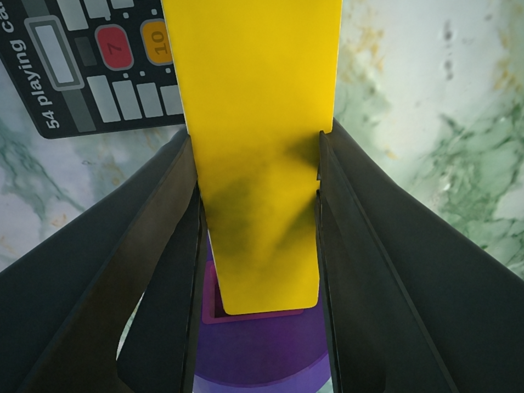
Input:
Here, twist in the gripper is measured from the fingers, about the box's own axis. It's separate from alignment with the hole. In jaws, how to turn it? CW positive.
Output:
+6°
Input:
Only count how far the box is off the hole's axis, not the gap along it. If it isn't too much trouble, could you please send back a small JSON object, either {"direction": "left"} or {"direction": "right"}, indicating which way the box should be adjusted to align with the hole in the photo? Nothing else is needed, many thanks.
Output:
{"direction": "left"}
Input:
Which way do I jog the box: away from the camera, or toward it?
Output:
away
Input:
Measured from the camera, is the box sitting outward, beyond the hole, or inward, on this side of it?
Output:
Inward
